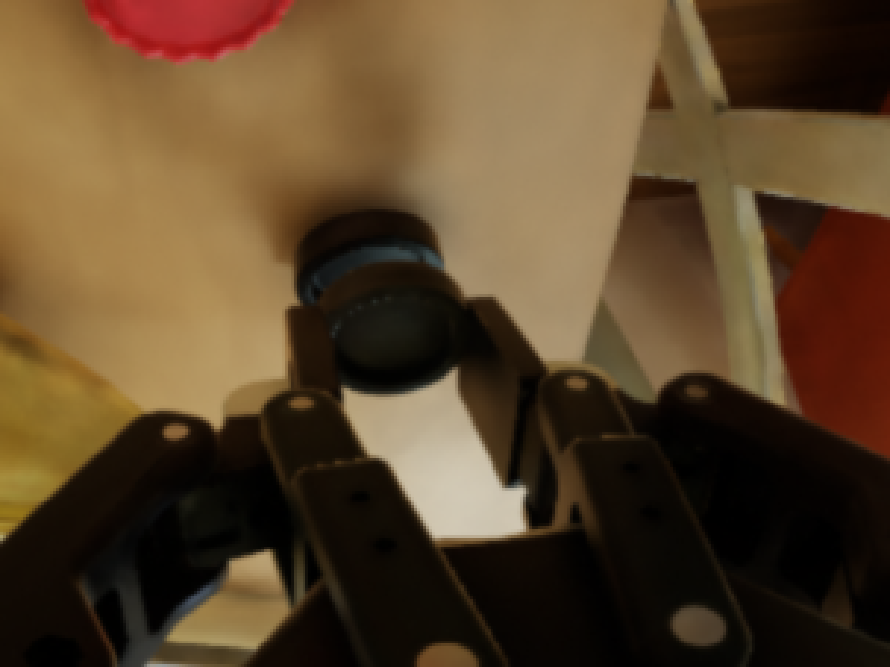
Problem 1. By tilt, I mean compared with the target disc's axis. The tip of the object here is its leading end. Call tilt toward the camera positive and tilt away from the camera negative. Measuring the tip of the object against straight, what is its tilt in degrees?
-12.9°
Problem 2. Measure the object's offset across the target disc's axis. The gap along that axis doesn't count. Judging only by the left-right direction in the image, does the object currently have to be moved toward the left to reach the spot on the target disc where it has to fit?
Yes
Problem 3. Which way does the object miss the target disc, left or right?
right
